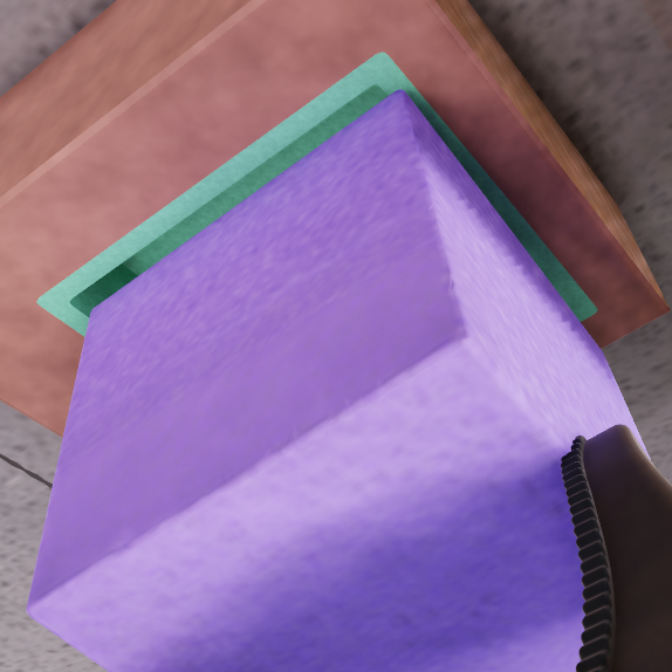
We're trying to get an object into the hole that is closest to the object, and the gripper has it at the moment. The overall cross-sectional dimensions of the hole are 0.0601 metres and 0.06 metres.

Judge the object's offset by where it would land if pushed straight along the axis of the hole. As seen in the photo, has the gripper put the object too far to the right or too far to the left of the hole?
It has put it too far to the right.

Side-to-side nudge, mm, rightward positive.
-2.9 mm

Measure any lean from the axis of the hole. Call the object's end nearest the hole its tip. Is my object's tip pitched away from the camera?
Yes.

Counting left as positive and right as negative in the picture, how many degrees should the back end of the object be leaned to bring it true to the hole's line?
-2.4°
